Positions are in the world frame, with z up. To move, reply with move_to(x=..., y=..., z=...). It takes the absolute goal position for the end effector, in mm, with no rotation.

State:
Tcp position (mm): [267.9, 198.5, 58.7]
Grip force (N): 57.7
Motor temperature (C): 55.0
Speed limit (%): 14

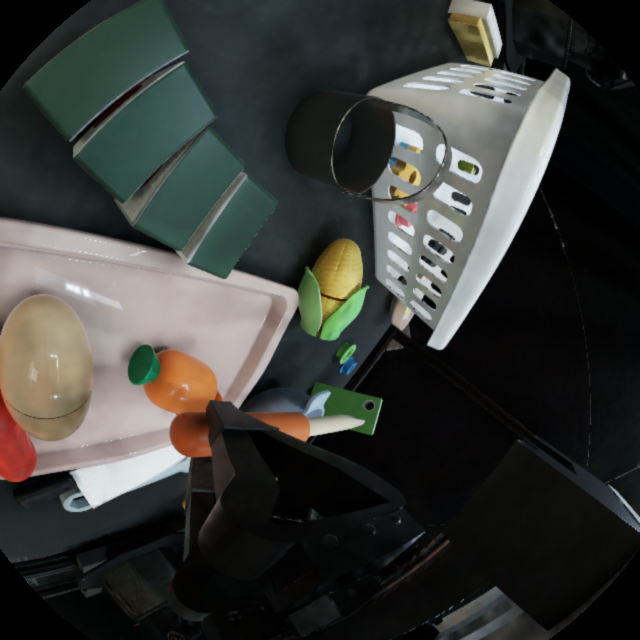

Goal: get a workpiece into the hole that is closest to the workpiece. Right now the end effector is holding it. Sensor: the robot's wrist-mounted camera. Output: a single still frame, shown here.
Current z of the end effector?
58.7 mm
